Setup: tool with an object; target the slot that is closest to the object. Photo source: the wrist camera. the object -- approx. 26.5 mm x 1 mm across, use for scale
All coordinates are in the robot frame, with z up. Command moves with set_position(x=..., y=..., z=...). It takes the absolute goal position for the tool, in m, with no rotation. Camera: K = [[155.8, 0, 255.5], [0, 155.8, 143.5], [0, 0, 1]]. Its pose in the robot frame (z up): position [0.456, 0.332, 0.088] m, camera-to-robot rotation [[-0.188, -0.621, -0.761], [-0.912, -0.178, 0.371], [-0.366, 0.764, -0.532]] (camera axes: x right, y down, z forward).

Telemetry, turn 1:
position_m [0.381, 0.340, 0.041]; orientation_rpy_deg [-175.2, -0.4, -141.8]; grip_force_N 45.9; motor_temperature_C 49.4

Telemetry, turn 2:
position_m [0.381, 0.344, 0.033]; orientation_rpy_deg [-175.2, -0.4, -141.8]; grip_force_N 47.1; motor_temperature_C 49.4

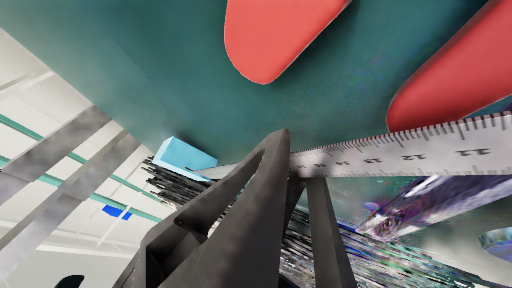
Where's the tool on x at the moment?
0.381
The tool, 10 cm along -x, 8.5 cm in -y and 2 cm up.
set_position(x=0.281, y=0.259, z=0.053)
